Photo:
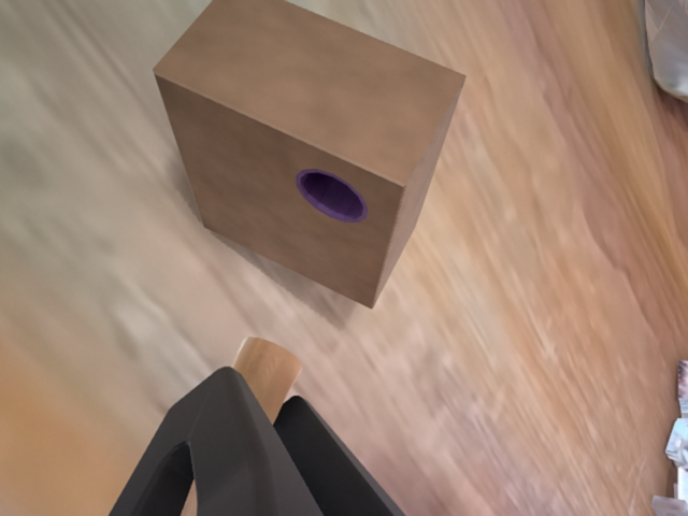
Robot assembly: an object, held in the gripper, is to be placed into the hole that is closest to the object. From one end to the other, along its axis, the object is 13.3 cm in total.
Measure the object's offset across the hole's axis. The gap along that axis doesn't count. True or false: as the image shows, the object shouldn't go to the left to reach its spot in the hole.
False
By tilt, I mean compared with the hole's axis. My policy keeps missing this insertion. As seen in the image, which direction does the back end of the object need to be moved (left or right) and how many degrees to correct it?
Left, 3.3 degrees
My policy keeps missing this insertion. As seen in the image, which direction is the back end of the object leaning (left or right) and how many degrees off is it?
Right, 3.3 degrees
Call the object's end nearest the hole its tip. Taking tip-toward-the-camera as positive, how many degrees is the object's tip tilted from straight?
-4.8 degrees
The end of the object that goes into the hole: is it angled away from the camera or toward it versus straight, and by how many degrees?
Away from the camera, 4.8°
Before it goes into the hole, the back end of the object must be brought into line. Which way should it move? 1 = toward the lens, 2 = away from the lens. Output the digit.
2
